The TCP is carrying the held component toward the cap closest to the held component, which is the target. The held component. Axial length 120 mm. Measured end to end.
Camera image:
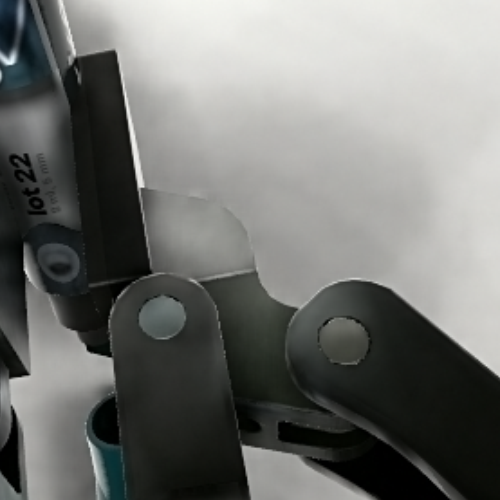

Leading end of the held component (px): [108, 351]
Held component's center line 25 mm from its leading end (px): [79, 254]

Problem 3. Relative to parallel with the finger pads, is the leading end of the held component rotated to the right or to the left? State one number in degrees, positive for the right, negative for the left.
0
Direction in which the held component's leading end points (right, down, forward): [0.18, 0.75, 0.64]
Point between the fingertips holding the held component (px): [39, 110]
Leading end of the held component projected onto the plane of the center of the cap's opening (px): [132, 425]

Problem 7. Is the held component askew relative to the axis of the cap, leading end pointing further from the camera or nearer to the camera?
Further
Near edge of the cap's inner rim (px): [134, 442]
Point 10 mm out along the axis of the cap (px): [113, 378]
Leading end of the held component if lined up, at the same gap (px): [103, 344]
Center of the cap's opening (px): [126, 417]
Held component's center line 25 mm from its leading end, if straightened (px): [71, 236]

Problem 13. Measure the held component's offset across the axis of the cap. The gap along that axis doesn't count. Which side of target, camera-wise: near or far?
Near.
